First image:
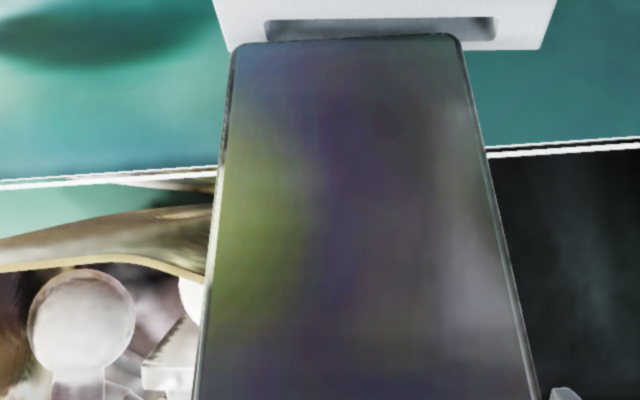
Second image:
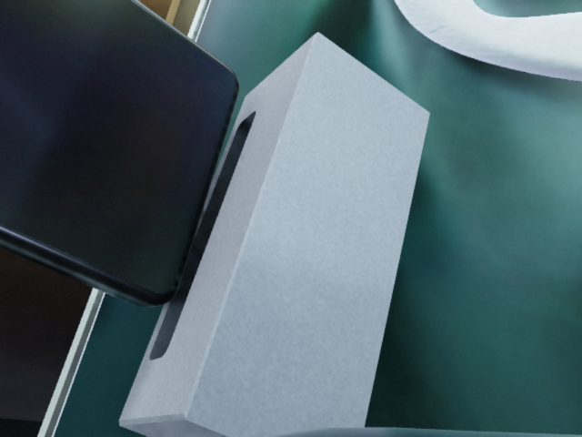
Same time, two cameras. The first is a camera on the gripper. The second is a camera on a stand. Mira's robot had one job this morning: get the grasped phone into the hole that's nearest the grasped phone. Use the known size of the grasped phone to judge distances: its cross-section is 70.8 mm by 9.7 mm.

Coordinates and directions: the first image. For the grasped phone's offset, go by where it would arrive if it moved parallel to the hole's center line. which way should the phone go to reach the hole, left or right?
right

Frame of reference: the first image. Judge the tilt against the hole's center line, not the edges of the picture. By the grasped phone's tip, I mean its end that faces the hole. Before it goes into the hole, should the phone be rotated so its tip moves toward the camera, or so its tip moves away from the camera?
It should be rotated so its tip moves toward the camera.

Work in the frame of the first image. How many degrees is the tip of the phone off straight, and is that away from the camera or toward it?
10°, away from the camera

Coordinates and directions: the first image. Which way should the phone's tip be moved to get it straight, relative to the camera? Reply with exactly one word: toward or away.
toward

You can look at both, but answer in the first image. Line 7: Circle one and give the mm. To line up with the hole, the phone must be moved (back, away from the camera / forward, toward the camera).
Forward, toward the camera, 3.8 mm

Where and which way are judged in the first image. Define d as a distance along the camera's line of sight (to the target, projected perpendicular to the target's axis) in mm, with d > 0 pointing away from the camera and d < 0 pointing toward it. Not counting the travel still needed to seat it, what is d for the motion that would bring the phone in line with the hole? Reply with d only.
-3.8

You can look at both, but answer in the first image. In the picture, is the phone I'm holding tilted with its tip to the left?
Yes
